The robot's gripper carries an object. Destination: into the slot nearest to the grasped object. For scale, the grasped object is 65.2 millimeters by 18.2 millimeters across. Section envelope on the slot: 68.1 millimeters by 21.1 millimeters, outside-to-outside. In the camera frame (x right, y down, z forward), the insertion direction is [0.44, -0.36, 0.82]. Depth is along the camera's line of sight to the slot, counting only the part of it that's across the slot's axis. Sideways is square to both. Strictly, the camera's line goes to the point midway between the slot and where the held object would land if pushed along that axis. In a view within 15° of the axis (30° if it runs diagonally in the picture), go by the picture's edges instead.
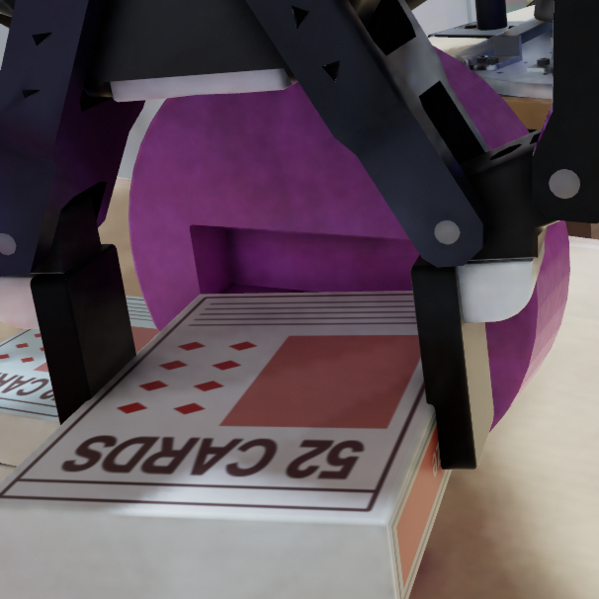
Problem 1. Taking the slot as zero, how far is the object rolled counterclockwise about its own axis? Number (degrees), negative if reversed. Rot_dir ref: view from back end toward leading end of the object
1
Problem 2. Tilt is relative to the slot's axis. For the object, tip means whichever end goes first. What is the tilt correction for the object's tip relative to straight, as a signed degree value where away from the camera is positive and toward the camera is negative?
-11°
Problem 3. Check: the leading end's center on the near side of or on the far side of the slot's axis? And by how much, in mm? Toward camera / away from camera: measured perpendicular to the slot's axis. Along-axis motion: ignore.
4.8 mm to the near side
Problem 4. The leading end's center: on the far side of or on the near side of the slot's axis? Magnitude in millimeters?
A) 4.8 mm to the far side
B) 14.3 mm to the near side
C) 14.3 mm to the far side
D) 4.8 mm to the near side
D
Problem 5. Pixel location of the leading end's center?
(340, 328)
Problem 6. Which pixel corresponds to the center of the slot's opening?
(314, 275)
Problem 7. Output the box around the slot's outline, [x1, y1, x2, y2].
[188, 224, 452, 331]
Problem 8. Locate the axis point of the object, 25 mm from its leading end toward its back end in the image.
(307, 377)
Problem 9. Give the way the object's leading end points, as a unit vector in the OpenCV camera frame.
[0.23, -0.35, 0.91]
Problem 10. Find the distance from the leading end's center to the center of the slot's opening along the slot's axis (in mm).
10.8
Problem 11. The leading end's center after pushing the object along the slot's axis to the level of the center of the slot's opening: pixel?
(362, 310)
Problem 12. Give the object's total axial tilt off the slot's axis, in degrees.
13
